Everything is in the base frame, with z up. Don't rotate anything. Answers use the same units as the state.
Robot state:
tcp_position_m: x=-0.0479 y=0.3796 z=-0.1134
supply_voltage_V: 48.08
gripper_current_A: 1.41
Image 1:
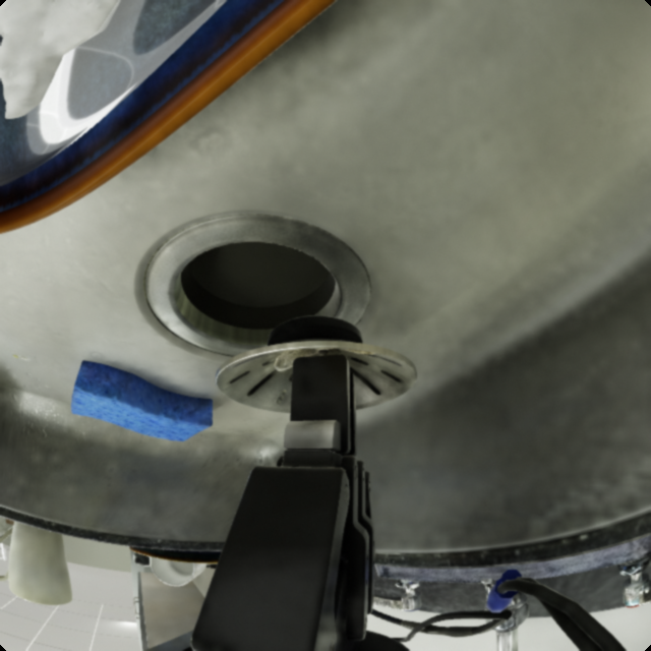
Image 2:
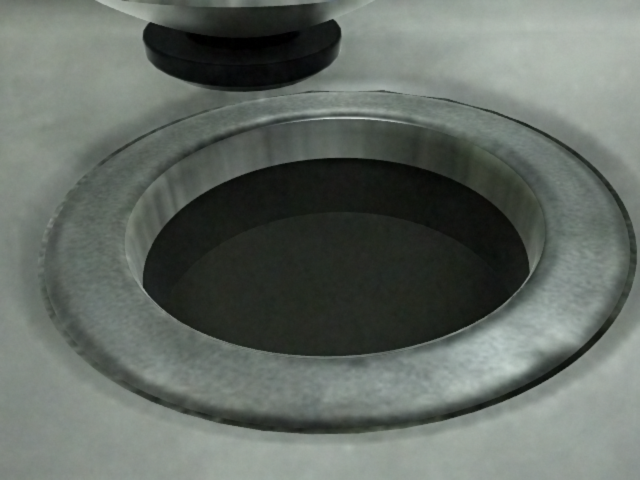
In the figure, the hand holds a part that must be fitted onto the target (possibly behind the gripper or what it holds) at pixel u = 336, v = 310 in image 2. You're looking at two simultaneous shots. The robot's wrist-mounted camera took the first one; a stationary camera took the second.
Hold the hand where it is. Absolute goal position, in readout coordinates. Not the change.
x=-0.0479 y=0.3796 z=-0.1134

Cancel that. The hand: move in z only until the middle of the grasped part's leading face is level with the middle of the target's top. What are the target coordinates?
x=-0.0479 y=0.3796 z=-0.1668
